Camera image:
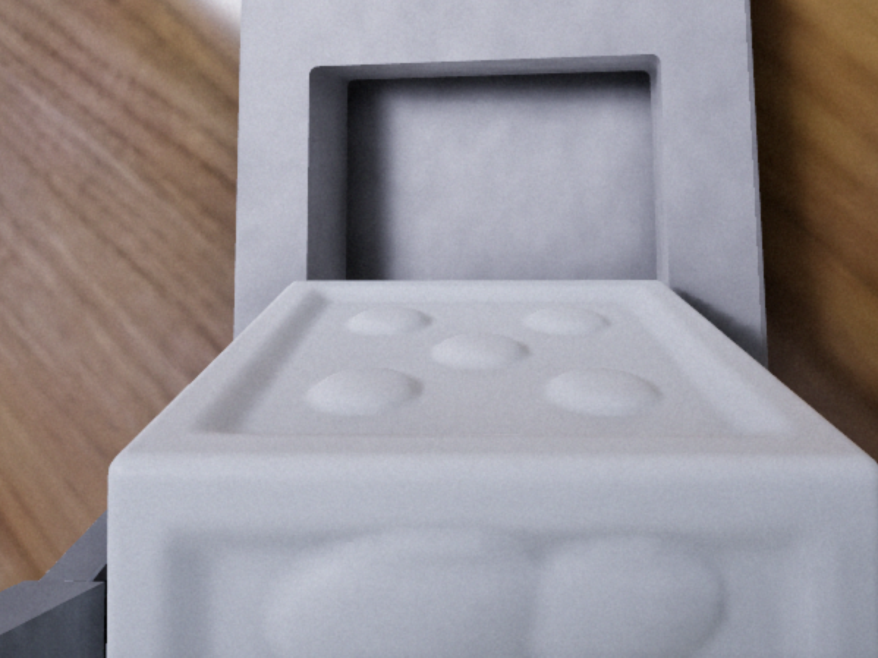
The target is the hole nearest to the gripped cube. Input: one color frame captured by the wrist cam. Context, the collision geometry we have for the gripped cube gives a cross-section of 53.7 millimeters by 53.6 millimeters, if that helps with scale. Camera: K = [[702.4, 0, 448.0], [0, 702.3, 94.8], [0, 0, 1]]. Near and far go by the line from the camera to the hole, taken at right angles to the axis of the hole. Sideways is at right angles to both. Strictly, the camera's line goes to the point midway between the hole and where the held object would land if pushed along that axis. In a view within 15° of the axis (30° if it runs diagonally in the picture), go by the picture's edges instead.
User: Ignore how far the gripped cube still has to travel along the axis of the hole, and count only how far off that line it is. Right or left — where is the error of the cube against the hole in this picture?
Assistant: Right

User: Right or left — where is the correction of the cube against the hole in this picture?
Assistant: Left

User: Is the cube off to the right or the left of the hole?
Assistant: It's off to the right.

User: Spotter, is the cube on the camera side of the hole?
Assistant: No

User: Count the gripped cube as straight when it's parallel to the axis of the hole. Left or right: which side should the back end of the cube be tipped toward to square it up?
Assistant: Left

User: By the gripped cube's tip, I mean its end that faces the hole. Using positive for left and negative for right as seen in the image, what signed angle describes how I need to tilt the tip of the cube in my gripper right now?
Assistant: -11°

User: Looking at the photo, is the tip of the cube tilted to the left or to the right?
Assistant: To the left.
